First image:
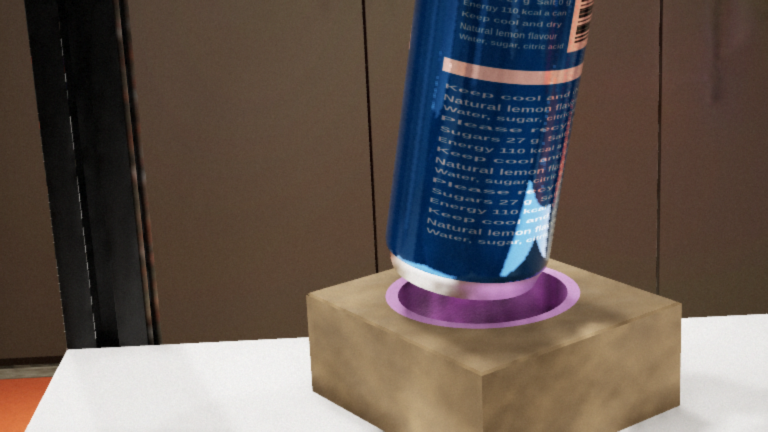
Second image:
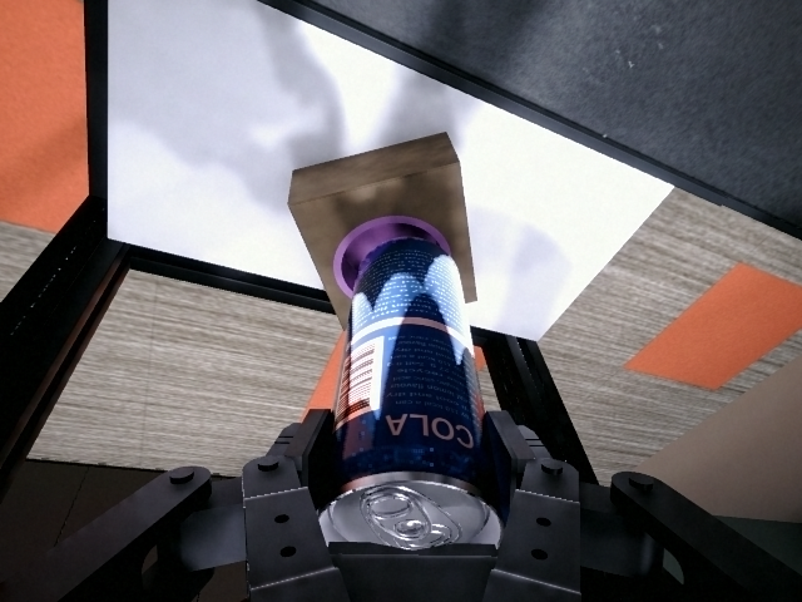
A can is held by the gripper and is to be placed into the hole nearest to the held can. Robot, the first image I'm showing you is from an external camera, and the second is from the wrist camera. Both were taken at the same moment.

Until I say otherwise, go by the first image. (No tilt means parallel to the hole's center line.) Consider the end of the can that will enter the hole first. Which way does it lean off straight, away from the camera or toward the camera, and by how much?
Away from the camera, 4°

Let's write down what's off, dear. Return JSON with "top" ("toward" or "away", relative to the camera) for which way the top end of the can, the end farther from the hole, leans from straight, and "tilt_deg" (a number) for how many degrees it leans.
{"top": "toward", "tilt_deg": 4}

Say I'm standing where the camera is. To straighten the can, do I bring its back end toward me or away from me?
Away

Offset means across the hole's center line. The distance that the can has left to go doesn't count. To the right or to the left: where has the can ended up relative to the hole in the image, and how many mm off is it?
To the left, 5.9 mm

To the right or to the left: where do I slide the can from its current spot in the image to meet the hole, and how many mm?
To the right, 5.9 mm

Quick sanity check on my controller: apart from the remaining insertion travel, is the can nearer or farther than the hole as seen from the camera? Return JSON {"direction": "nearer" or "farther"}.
{"direction": "nearer"}

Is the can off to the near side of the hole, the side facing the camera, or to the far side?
near

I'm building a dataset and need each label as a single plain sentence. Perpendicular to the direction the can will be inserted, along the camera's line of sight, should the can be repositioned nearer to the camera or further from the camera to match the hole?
It should be repositioned further from the camera.

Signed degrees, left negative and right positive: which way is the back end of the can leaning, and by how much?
+9°

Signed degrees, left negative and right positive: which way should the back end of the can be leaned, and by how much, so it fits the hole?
-9°

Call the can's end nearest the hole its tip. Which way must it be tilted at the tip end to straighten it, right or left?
right
